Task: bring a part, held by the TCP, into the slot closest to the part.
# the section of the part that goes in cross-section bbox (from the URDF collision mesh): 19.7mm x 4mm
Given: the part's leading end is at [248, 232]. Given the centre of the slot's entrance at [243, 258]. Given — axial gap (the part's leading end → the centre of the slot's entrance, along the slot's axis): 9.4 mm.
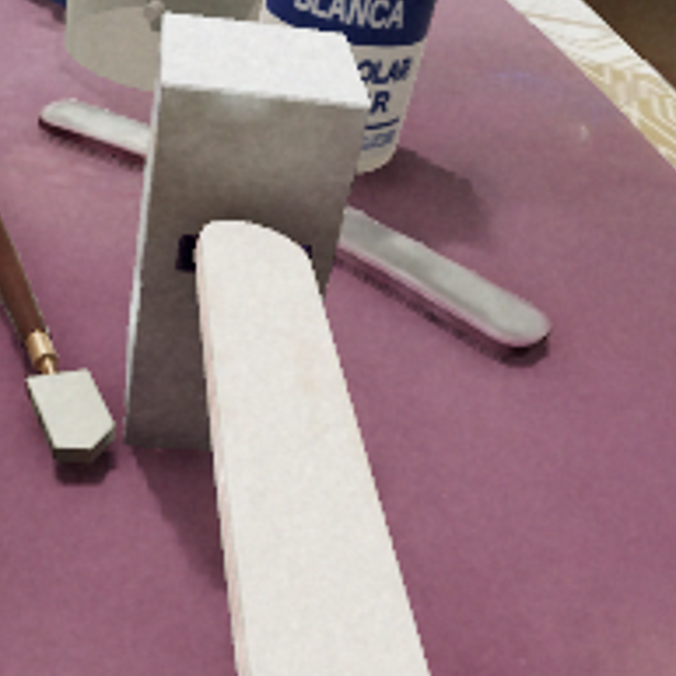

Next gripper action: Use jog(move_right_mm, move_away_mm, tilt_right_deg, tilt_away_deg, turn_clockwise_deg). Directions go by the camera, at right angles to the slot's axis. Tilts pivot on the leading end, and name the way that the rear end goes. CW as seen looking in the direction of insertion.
jog(-1.3, 12.1, -2, 6, -10)

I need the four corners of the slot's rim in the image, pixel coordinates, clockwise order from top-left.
[185, 235], [307, 246], [300, 279], [180, 269]

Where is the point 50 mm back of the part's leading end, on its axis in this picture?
[281, 406]

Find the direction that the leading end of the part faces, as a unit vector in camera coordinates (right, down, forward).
[-0.14, -0.49, 0.86]

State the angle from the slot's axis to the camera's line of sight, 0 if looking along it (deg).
35.5 degrees

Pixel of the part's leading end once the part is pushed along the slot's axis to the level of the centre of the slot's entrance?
[245, 204]
